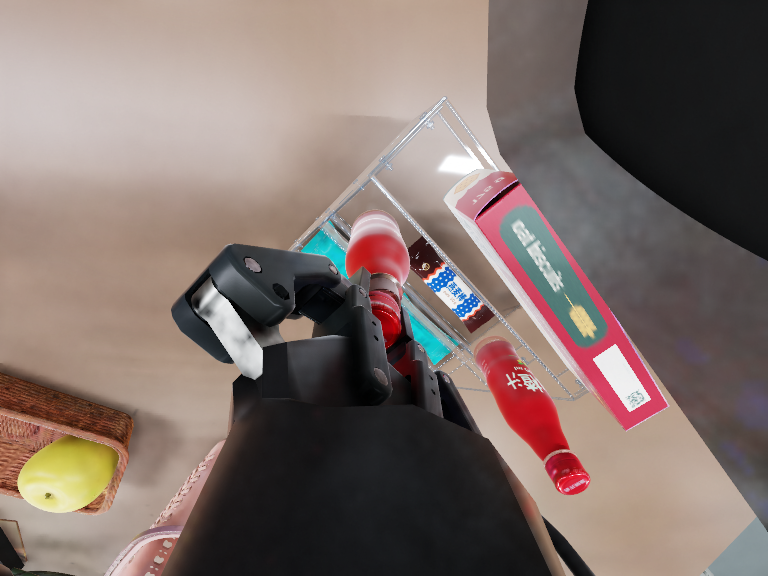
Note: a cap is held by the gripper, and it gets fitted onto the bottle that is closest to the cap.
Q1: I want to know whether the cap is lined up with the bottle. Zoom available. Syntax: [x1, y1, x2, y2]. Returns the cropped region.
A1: [330, 250, 430, 350]
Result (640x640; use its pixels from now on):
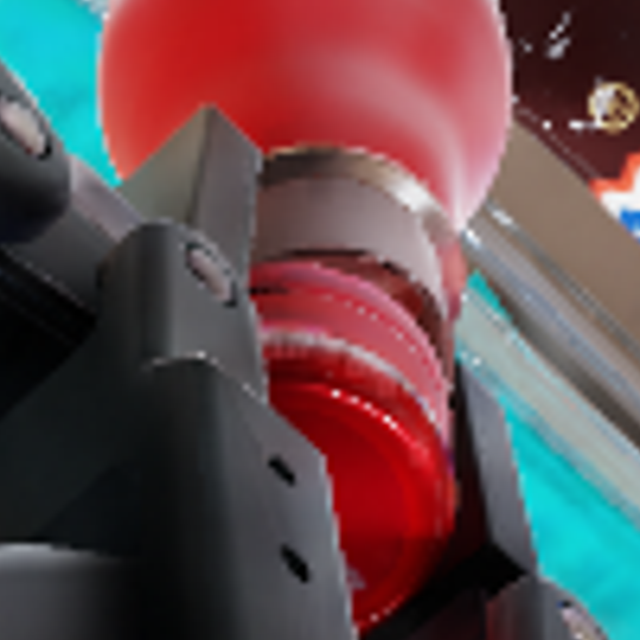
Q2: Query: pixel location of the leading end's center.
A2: (284, 405)
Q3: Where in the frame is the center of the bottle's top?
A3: (325, 365)
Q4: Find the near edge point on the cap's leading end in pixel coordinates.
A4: (275, 257)
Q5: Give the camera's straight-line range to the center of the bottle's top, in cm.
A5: 18.1 cm
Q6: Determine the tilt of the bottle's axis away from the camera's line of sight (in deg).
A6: 27
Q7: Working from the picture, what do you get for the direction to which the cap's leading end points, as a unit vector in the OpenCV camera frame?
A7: [-0.01, -0.39, 0.92]
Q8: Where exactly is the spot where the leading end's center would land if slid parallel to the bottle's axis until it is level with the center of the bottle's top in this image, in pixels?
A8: (282, 367)
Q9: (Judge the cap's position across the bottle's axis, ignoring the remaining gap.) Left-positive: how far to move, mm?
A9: -3.8 mm
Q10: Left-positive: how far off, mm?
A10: 3.8 mm
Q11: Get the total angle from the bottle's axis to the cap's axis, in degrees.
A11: 2
